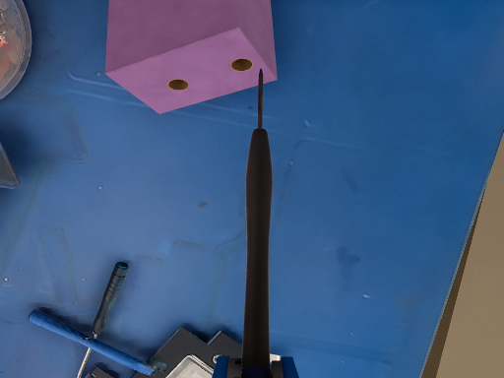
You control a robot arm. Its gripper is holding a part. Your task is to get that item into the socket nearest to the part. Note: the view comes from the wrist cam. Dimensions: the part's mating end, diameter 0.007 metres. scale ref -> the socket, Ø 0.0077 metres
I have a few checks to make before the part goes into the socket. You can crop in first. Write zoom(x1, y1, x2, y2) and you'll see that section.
zoom(190, 10, 320, 140)
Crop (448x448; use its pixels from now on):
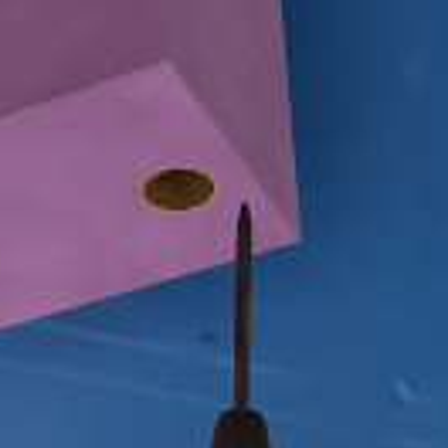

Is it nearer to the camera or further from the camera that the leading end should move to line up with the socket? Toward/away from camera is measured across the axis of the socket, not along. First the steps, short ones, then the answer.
Leading end at (244, 203), socket at (178, 190)
Gap along the axis ≈ 3.8 mm
Pushed straight in, it lands at (242, 172)
Its miss has a component of 12.7 px nearer to the camera
Scale that way ≈ 5.5 px/mm
Offset = 12.7 / 5.5 = 2.3 mm
=> Further

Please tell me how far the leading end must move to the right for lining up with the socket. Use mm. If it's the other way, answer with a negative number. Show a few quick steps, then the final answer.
Leading end at (244, 203), socket at (178, 190)
Gap along the axis ≈ 3.8 mm
Pushed straight in, it lands at (242, 172)
Its miss has a component of 65.0 px to the right
Scale that way ≈ 9.32 px/mm
Offset = 65.0 / 9.32 = 7.0 mm
=> -7.0

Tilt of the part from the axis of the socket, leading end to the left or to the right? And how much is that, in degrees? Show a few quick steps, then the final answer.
Leading end at (244, 203)
20 mm back along its center line: (241, 371)
If it were straight, that would be at (257, 371)
The difference has a component of 15.6 px to the left
At about 9.84 px/mm, that's 15.6 / 9.84 = 1.6 mm
Its rear end leans asin(1.6 / 20) = 5° that way, so its leading end points to the right
=> Right, 5 deg

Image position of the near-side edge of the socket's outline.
(176, 168)

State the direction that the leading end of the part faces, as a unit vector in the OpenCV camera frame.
[0.02, -0.94, 0.33]
